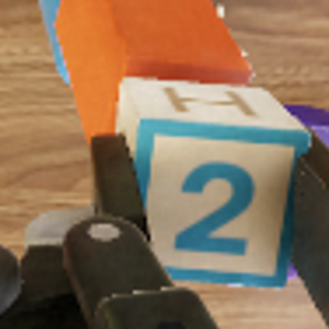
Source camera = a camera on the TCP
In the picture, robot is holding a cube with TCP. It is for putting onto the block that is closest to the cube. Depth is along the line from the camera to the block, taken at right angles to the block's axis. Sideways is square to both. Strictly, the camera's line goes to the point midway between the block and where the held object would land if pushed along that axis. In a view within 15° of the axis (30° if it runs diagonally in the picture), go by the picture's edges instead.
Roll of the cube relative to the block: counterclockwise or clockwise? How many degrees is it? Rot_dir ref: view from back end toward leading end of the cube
Counterclockwise, 7°
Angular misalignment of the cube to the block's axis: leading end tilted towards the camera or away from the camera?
Away
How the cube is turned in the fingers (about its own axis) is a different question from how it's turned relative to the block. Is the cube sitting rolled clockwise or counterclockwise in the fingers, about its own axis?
Clockwise
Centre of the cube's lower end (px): [184, 151]
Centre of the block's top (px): [171, 118]
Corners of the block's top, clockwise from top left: [127, 54], [257, 71], [210, 174], [90, 162]
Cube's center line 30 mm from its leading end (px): [214, 205]
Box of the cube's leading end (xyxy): [105, 75, 266, 223]
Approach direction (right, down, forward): [-0.11, -0.56, 0.82]
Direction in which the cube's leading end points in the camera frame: [0.02, -0.23, 0.97]
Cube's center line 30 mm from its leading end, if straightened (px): [229, 256]
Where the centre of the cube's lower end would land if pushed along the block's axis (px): [171, 120]
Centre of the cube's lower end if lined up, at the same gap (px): [184, 148]
